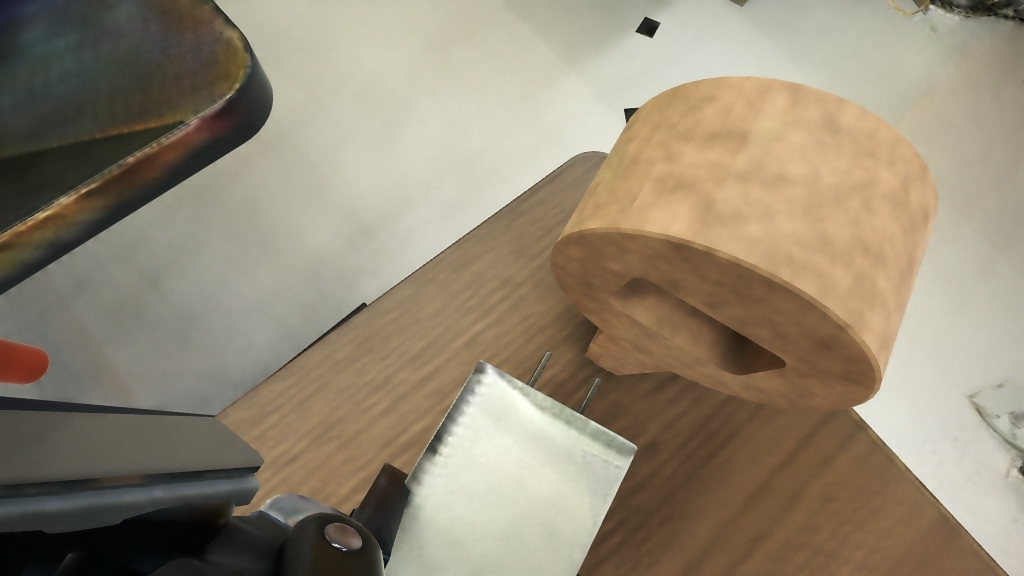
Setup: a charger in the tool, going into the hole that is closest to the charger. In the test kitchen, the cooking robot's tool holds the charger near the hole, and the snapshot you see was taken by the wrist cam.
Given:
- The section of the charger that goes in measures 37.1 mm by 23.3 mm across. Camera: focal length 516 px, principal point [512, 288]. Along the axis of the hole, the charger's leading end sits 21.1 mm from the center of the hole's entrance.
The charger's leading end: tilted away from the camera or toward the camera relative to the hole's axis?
Toward
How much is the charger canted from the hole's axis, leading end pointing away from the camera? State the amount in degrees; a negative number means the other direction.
-4
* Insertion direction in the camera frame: [0.50, -0.82, 0.29]
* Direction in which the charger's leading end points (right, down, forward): [0.50, -0.84, 0.21]
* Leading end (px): [572, 365]
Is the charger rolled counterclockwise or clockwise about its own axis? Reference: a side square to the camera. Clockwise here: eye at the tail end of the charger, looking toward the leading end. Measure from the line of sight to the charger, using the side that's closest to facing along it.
Clockwise
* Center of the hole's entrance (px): [690, 329]
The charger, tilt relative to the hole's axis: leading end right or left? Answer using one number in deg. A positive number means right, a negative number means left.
1
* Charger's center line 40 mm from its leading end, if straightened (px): [480, 537]
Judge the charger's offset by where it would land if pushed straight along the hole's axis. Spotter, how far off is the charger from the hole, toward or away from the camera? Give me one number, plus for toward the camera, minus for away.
+3.2 mm
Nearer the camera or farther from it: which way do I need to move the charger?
Farther from it.
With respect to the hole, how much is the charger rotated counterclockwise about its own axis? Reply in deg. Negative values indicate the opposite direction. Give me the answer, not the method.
1
